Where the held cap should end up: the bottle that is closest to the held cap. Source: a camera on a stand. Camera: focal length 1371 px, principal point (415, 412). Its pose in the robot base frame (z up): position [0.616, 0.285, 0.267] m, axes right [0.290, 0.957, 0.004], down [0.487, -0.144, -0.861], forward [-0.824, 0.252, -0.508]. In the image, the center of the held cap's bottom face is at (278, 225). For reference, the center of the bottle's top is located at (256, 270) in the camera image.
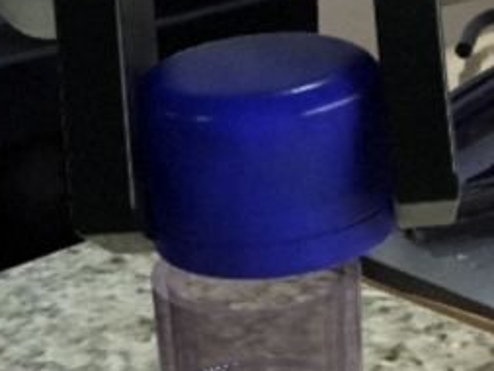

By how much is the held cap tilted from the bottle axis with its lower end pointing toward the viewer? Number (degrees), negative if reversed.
-1
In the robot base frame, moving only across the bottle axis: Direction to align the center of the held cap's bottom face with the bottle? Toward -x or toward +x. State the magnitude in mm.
1.6 mm +x
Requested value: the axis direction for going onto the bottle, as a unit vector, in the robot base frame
[0.00, 0.00, -1.00]
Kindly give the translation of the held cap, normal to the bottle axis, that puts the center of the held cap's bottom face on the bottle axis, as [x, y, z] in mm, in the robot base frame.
[1.6, -3.2, 0.0]
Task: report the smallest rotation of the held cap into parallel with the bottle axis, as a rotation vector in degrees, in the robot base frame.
[-5, 0, 0]
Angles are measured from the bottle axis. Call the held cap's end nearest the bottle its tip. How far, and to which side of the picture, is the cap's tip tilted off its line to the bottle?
5° to the right
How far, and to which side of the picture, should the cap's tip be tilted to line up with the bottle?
5° to the left
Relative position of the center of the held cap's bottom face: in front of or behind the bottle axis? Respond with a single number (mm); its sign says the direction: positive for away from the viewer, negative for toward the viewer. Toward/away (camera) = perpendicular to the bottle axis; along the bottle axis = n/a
2.2
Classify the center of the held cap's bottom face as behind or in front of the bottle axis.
Behind
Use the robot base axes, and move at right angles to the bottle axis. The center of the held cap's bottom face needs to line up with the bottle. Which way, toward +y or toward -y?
-y
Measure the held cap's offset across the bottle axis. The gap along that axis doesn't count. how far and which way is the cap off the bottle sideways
2.9 mm right
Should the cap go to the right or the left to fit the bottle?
It should go to the left.
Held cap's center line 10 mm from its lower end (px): (266, 146)
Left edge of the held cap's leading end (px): (153, 241)
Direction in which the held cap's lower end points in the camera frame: [0.08, 0.85, 0.52]
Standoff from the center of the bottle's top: 4.7 mm
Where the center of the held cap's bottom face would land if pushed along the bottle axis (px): (280, 261)
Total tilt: 5°
